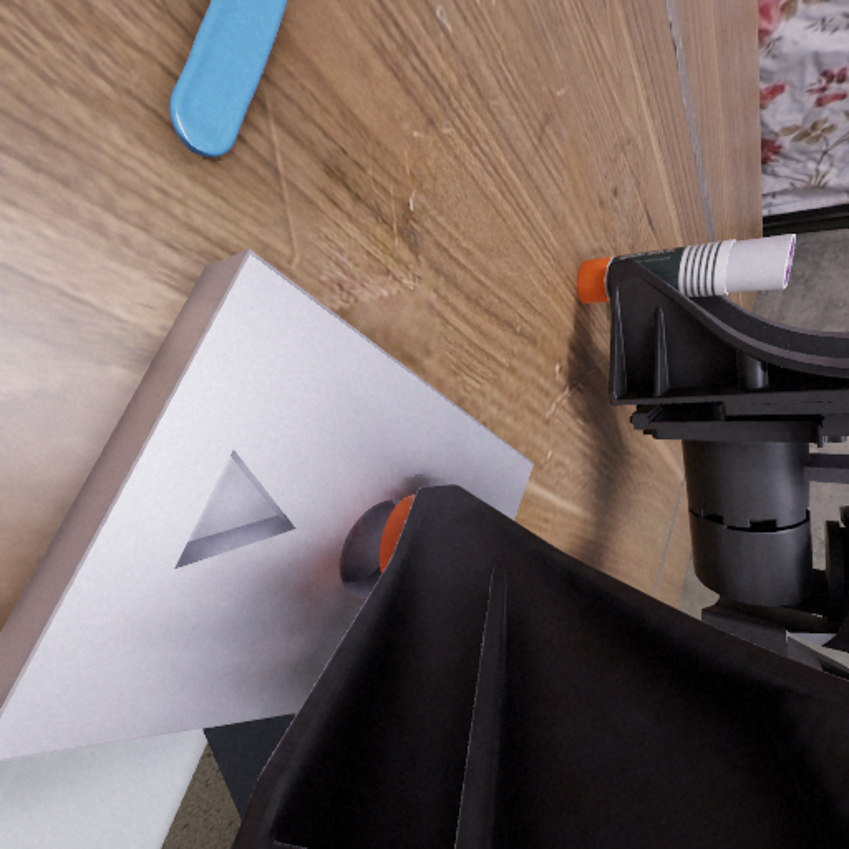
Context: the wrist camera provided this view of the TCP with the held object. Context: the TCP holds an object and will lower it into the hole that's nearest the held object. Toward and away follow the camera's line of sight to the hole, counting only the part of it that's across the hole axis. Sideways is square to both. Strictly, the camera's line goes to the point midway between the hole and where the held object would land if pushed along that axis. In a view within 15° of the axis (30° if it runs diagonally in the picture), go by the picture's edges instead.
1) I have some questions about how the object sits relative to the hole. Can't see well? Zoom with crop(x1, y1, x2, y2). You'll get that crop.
crop(260, 420, 530, 690)
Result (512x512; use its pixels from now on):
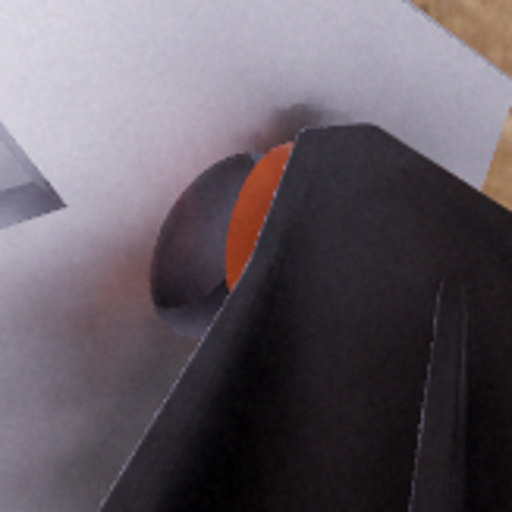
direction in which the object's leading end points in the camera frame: [-0.85, -0.07, 0.52]
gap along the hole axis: 7.8 mm
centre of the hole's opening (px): (232, 244)
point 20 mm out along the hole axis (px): (318, 297)
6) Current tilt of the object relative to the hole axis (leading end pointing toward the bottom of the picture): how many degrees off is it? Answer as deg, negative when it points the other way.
11
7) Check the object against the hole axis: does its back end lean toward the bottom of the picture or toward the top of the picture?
up
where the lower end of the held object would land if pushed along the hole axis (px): (246, 211)
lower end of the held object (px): (278, 228)
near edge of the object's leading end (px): (236, 199)
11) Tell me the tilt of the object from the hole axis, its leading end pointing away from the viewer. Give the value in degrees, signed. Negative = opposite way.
-9
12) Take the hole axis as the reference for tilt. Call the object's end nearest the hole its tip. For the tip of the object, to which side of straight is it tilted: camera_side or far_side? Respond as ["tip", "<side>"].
["tip", "camera_side"]
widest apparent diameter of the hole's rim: 200 px
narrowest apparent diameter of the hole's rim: 130 px
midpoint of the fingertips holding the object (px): (360, 191)
